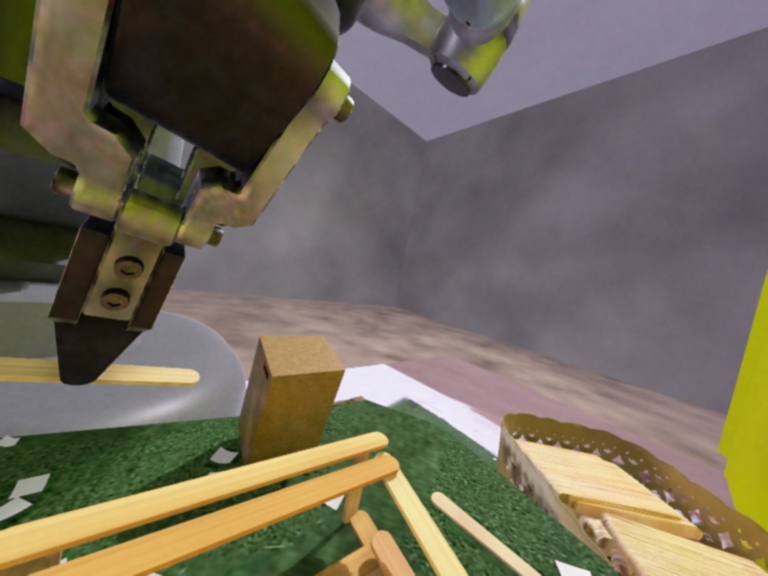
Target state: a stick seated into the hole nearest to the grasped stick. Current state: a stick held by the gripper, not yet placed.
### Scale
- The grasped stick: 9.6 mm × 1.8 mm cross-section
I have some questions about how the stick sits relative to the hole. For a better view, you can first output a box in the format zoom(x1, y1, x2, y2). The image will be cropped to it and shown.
zoom(60, 290, 300, 530)
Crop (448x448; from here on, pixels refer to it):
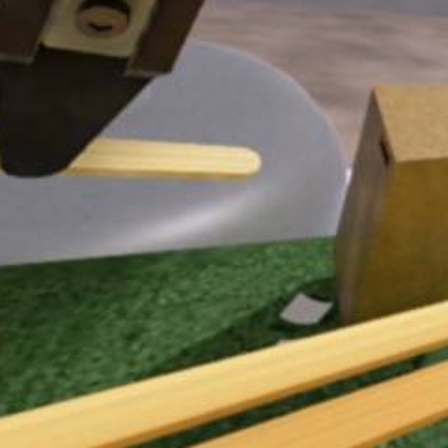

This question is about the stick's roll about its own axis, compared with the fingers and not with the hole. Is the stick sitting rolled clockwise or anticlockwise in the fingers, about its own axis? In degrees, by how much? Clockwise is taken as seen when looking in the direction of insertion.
Anticlockwise, 9°

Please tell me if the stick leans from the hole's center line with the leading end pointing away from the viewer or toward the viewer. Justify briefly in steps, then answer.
If it were straight, the stick would be seen about 86° from end-on
It's seen about 77° from end-on
Its back end leans 86 - 77 = 9° toward the viewer, so its leading end points away from the viewer
=> Away

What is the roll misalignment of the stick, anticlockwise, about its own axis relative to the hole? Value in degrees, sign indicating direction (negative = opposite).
3

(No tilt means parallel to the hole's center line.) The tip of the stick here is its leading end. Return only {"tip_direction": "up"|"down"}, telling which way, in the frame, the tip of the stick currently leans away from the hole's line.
{"tip_direction": "down"}

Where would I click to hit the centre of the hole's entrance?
x=384, y=150

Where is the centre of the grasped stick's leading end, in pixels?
x=259, y=164

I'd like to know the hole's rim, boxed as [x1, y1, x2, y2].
[378, 131, 389, 170]

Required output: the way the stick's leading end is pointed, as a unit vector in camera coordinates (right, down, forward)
[0.68, 0.29, 0.68]

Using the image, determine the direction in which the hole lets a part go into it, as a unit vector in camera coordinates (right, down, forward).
[0.78, 0.12, 0.62]

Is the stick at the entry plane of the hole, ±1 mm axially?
No

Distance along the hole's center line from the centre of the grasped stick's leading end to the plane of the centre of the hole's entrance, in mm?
26.6 mm

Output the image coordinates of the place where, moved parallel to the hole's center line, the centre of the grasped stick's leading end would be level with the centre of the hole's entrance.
x=382, y=154
